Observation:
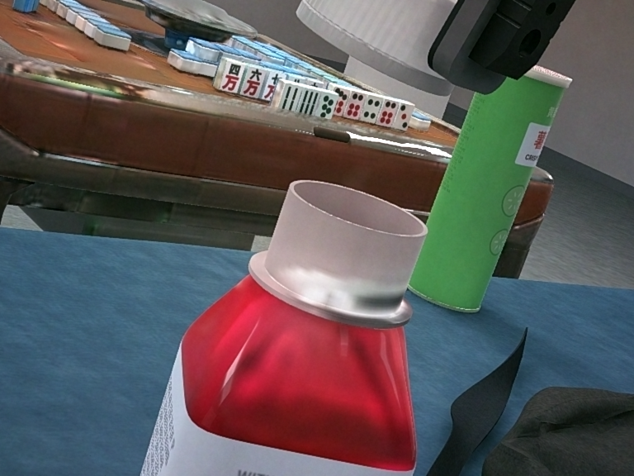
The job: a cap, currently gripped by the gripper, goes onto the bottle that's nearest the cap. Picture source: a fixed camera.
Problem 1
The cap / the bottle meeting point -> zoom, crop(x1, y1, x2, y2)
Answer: crop(140, 0, 490, 350)
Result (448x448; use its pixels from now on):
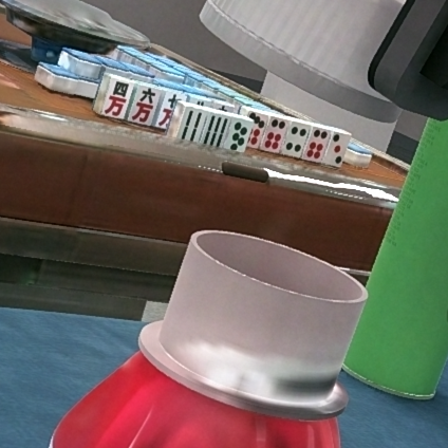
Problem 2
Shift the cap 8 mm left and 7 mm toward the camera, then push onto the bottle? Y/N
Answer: No. That move goes the wrong way. Swing the cap's rear end 10 degrees left and 4 degrees away from the camera, pivoting on its leading end. Move the cap 8 mm right and 7 mm toward the camera. Then guide it straight on.
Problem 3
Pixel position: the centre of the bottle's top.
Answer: [280, 264]
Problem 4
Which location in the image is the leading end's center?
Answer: [298, 67]
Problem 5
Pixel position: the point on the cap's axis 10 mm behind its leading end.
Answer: [324, 18]
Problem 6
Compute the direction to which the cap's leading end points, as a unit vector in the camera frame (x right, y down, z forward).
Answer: [-0.46, 0.83, 0.31]
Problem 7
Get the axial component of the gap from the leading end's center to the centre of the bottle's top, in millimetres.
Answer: 34 mm
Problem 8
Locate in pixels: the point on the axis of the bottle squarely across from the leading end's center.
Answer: [341, 86]
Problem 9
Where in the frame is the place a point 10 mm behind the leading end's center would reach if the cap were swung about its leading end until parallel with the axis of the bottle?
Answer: [316, 14]
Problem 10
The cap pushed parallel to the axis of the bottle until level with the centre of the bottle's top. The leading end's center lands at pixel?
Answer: [239, 242]
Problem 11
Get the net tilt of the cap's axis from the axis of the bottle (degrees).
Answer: 10 degrees
